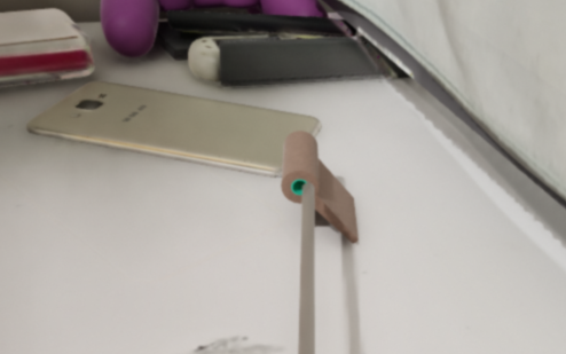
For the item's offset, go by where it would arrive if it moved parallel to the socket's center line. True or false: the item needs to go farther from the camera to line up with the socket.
True
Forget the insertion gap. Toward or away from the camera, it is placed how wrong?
Too much toward the camera
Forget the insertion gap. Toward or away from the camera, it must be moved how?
Away from the camera
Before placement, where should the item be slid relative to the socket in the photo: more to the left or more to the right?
It should be slid more to the left.
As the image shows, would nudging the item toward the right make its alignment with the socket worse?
Yes
